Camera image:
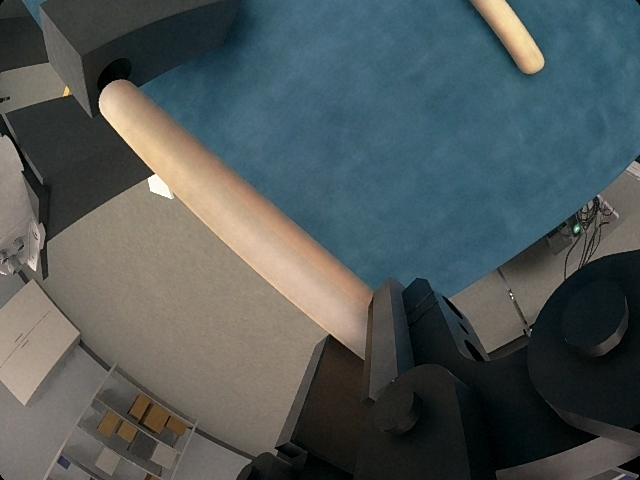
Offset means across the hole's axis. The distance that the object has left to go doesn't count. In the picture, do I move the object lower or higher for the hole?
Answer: Move it higher in the picture.

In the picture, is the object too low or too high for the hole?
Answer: It's too low in the picture.

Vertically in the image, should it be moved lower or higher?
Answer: Higher

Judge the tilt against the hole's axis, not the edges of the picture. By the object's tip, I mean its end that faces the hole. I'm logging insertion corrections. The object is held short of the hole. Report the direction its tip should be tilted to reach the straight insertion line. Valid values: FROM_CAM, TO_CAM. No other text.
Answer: TO_CAM
